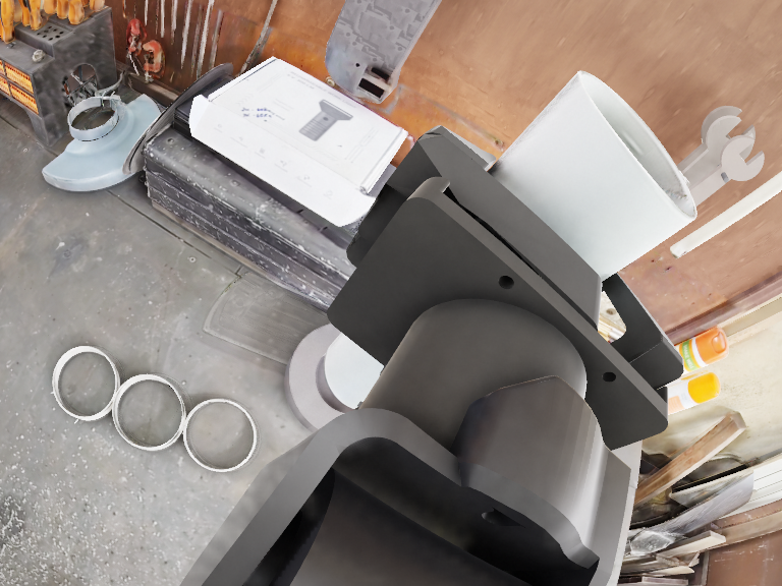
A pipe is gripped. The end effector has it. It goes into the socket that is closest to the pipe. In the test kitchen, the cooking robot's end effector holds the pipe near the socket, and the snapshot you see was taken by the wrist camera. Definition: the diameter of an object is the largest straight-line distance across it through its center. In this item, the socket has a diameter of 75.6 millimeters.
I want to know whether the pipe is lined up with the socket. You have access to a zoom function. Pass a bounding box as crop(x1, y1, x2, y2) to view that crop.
crop(280, 320, 430, 470)
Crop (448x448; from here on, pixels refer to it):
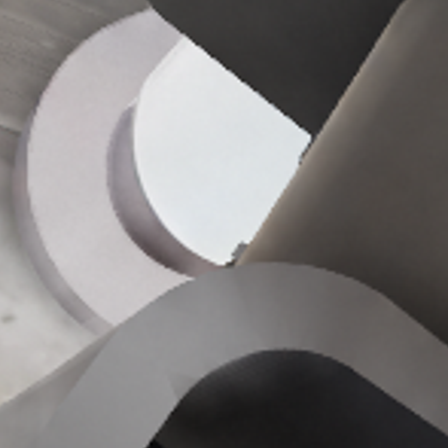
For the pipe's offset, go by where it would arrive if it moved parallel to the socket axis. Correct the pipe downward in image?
No
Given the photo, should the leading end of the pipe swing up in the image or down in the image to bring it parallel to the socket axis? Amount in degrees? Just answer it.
Up, 2°
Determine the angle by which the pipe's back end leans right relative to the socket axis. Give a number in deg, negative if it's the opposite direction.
+1
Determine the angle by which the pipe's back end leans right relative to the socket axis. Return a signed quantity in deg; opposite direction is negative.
+1
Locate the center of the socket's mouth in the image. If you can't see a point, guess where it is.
(207, 175)
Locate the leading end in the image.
(243, 151)
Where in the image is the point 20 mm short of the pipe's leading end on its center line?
(268, 132)
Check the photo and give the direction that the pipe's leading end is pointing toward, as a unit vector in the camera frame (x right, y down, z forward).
[-0.43, 0.45, 0.79]
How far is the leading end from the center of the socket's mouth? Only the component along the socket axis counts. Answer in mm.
Unclear at this size: probably 28 to 72 mm. A closer look would help.
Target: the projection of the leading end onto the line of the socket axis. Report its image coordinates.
(269, 130)
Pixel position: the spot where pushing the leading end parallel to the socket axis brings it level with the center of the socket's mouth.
(183, 194)
